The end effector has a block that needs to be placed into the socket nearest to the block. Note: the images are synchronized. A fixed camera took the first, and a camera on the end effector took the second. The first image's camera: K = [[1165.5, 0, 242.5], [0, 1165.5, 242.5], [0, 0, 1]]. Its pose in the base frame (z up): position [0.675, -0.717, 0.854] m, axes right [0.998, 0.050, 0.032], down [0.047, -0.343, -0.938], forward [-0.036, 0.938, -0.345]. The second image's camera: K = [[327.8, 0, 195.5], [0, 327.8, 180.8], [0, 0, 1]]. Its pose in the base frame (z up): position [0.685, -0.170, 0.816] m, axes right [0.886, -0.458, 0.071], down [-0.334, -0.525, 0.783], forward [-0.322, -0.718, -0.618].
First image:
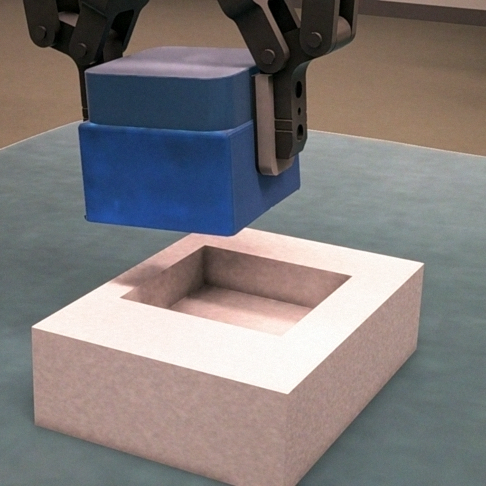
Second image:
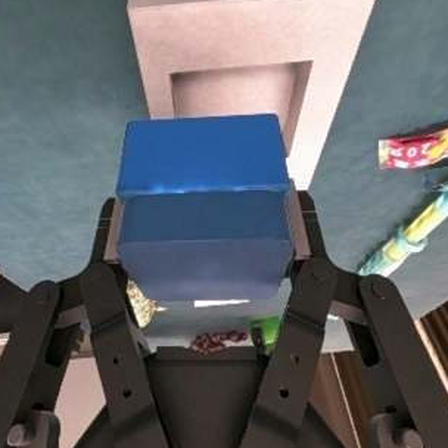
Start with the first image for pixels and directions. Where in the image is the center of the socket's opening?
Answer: (239, 286)
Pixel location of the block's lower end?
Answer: (195, 205)
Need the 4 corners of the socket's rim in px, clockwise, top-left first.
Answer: (118, 297), (205, 244), (353, 275), (281, 336)
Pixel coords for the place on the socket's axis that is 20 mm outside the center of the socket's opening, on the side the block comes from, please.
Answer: (241, 238)
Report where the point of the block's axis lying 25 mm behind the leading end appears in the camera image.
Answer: (191, 143)
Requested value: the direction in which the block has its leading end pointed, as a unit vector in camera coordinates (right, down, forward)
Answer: [0.05, 0.95, 0.32]
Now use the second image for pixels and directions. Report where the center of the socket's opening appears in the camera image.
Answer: (237, 121)
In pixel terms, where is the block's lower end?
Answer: (205, 165)
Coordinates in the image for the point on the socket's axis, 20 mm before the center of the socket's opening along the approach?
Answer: (243, 147)
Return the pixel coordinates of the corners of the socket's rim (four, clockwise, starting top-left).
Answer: (168, 73), (313, 60), (289, 157), (181, 167)
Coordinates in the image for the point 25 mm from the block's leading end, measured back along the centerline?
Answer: (205, 207)
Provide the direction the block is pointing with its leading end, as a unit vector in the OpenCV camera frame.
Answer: [0.01, -0.80, 0.61]
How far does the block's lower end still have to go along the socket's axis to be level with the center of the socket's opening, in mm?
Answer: 29.8 mm
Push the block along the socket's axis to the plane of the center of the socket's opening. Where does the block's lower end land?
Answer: (200, 124)
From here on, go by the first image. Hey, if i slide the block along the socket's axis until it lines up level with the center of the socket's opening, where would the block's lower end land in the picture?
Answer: (194, 275)
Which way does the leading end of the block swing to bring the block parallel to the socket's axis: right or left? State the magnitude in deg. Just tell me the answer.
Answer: 4 degrees left
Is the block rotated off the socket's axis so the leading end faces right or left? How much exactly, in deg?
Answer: 4 degrees right
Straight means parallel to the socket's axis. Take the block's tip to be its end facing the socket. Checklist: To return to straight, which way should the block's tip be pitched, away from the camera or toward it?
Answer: The tip should be pitched 2° away from the camera.
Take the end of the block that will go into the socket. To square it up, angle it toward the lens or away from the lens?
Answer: Away from the lens
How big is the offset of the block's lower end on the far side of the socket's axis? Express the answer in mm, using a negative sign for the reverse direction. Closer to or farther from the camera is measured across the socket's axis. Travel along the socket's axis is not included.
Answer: +10.0
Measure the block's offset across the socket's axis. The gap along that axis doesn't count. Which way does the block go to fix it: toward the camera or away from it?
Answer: Toward the camera, 10.0 mm.
